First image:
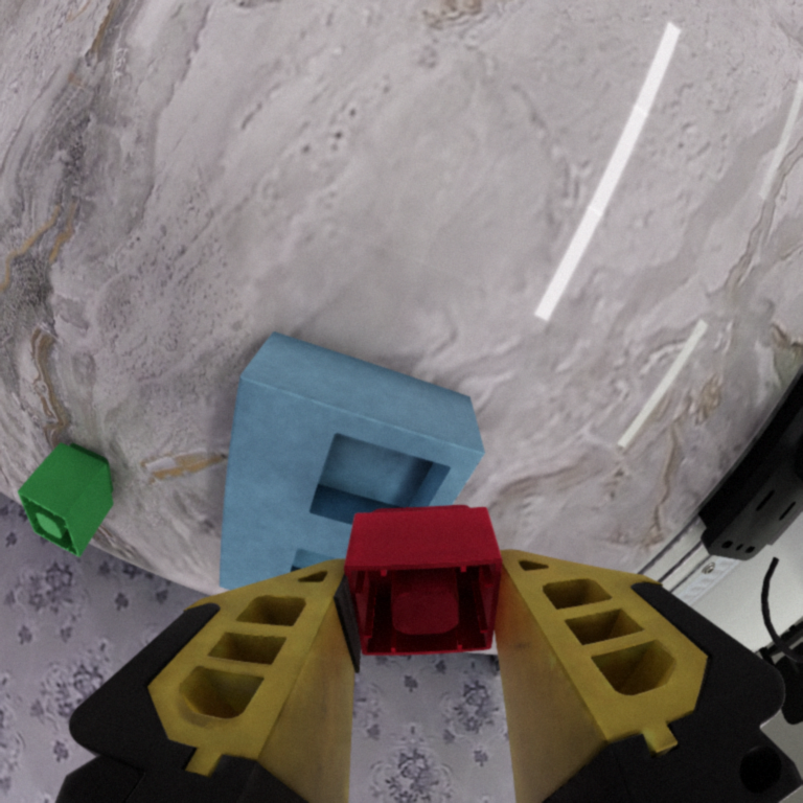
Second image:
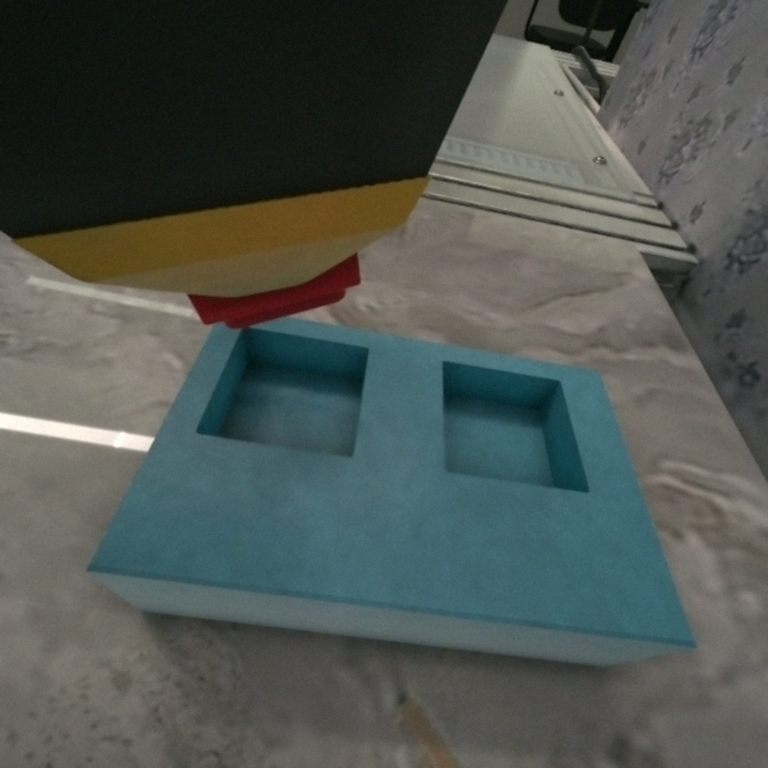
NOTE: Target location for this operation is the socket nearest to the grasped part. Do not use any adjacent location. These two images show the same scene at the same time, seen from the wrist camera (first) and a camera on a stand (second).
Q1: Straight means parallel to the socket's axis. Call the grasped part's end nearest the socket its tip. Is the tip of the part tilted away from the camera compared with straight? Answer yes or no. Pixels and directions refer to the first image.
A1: yes
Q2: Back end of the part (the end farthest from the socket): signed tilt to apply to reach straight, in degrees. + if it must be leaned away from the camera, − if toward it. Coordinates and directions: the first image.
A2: 12.2°
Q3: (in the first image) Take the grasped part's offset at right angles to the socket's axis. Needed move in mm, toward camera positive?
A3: -1 mm
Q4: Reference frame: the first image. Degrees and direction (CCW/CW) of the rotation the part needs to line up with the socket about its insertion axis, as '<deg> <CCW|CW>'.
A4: 24.2 CW
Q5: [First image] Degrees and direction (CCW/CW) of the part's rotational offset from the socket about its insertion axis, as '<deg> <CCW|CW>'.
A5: 24.2 CCW
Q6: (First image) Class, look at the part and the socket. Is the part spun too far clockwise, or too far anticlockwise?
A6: anticlockwise
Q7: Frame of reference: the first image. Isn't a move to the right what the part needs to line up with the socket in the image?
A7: No
